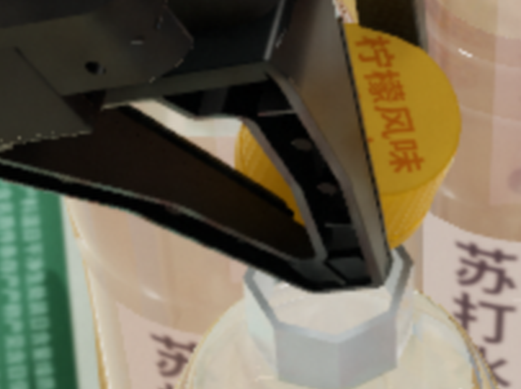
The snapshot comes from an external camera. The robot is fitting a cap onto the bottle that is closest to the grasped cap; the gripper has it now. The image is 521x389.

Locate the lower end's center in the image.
(334, 169)
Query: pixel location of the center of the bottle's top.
(328, 270)
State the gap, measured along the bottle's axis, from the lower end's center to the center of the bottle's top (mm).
5.3 mm
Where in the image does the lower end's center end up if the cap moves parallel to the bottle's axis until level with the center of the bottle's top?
(335, 189)
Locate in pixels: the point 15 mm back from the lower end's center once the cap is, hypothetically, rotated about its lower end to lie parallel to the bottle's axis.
(331, 112)
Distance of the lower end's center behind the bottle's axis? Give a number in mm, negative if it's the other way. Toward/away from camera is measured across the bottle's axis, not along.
14.9
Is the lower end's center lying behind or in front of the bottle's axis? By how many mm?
behind, 14.9 mm
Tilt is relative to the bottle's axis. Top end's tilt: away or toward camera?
toward
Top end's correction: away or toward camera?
away
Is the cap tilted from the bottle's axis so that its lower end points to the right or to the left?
left
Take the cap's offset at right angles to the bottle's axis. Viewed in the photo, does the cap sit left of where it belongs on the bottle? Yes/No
No
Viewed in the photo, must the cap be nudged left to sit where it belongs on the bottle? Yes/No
Yes
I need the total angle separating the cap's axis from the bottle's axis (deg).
16°
